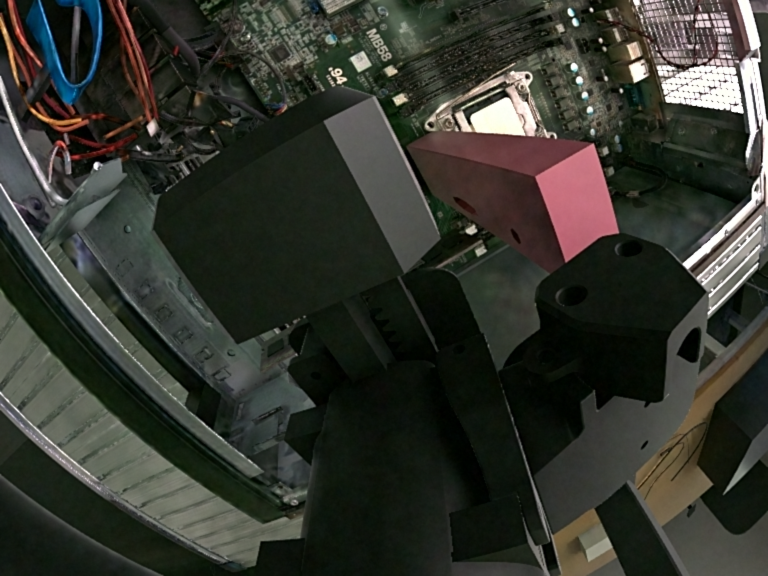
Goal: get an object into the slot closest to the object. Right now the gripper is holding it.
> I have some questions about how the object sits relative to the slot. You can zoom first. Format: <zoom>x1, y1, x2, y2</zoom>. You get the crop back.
<zoom>390, 160, 550, 320</zoom>
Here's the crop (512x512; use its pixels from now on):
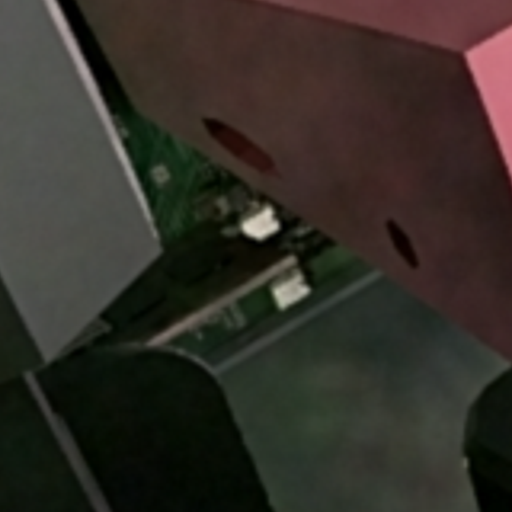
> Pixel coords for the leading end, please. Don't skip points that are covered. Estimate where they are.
[251, 238]
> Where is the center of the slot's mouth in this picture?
[238, 145]
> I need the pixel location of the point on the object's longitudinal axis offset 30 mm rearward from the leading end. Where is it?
[107, 323]
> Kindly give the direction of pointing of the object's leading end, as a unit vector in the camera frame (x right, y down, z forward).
[0.86, -0.51, 0.06]
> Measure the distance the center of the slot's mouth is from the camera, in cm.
21.9 cm
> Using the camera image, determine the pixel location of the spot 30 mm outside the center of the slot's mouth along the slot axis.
[94, 229]
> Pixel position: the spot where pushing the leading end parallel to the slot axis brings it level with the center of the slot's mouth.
[286, 217]
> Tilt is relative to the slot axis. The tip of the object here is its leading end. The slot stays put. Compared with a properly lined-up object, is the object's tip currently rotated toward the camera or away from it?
The tip is rotated 7.9° away from the camera.
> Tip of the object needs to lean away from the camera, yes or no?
No
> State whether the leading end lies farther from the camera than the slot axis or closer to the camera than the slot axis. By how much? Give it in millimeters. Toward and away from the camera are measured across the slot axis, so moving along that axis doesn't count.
Can't tell exactly from this view: somewhere between 7 mm closer and 4 mm farther. A closer look or another angle would help.
